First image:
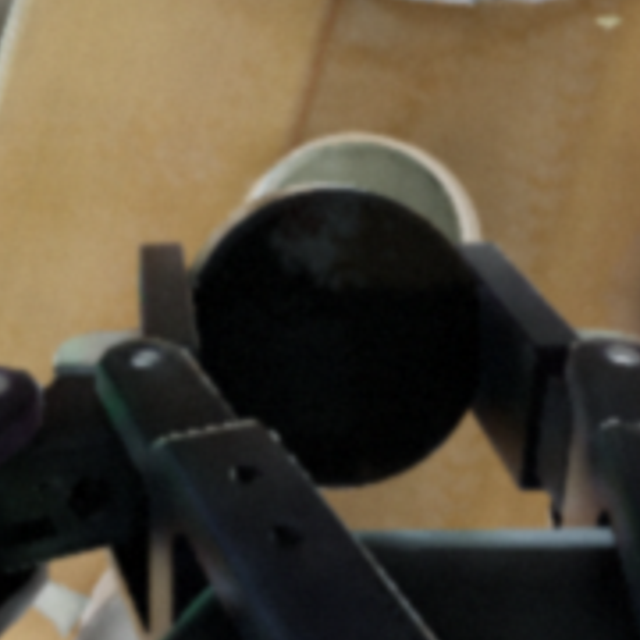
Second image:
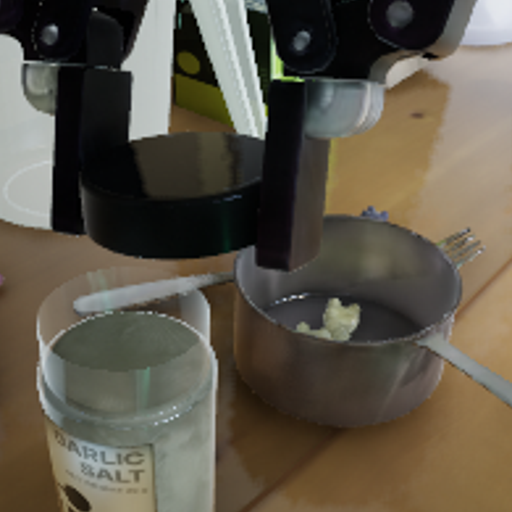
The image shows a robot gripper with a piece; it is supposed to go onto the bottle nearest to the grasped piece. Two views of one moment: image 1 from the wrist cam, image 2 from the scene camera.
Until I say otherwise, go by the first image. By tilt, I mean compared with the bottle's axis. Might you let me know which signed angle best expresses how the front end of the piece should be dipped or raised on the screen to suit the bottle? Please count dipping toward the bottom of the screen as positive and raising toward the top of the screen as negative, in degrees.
+4°

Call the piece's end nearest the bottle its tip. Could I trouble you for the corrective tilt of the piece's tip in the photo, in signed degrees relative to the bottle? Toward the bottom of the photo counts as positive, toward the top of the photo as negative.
+4°

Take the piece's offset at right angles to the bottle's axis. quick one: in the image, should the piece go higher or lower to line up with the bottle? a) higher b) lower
a

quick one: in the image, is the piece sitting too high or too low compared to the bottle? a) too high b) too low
b

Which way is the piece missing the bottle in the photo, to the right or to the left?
It's missing it to the left.

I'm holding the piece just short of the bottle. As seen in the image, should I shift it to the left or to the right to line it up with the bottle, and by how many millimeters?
To the right, 10.9 mm

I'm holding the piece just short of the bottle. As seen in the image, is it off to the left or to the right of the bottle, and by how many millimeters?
To the left, 10.9 mm

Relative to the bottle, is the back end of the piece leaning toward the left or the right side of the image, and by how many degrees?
Toward the right side, 6 degrees

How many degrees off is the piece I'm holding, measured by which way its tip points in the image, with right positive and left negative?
-6°

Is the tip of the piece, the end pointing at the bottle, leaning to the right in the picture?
No
